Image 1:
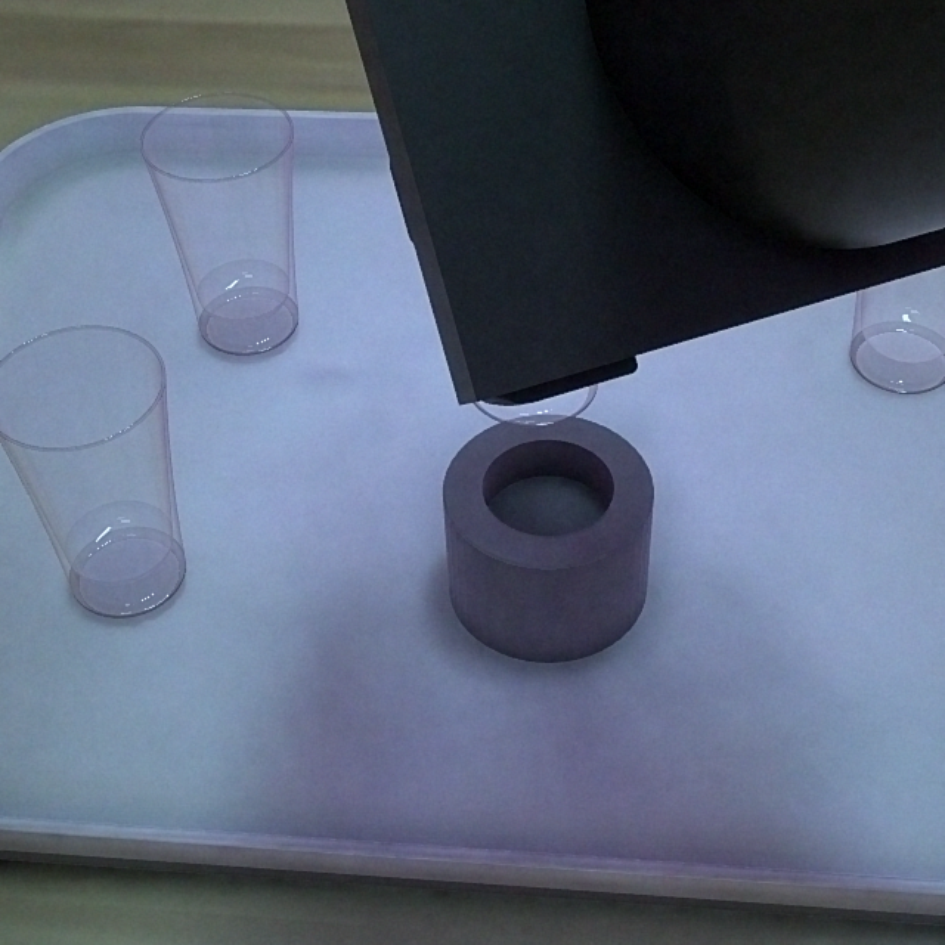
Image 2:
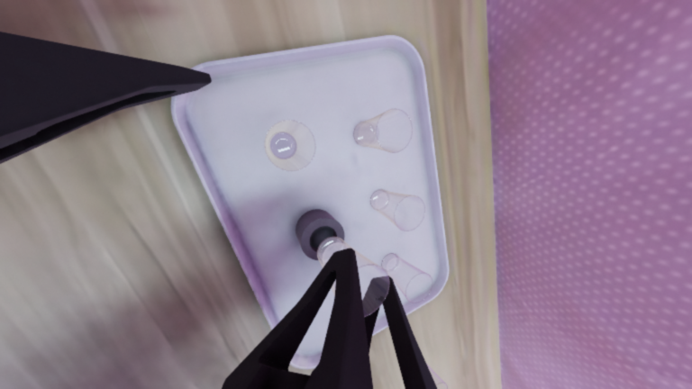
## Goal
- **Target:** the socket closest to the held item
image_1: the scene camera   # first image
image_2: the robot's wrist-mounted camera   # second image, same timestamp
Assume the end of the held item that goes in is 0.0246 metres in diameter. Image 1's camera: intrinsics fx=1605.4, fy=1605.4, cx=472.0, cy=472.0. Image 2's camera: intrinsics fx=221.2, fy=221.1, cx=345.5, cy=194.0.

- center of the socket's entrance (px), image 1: (548, 486)
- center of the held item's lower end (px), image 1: (531, 387)
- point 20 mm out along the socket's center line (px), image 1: (548, 412)
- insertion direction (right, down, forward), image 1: [0.03, 0.69, 0.72]
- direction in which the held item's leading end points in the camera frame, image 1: [0.02, 0.72, 0.70]
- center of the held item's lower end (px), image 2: (331, 250)
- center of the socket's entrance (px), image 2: (323, 239)
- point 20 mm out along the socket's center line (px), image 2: (330, 249)
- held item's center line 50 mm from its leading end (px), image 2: (361, 287)
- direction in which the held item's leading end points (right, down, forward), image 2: [-0.40, -0.20, 0.89]
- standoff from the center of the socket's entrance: 26.9 mm
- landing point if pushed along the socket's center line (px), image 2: (321, 237)
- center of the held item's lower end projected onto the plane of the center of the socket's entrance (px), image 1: (532, 489)
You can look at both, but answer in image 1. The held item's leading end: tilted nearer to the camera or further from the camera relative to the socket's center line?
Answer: nearer
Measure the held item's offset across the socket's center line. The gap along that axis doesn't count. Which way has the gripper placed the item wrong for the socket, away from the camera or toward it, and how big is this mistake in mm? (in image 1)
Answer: Toward the camera, 0.6 mm.
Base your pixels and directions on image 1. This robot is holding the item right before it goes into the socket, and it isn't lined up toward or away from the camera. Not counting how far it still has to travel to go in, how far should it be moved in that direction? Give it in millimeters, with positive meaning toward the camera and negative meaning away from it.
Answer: -0.6 mm
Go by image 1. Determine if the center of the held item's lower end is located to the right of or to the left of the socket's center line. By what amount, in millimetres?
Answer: left, 3.1 mm
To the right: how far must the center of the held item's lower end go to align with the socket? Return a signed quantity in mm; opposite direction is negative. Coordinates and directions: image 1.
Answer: 3.1
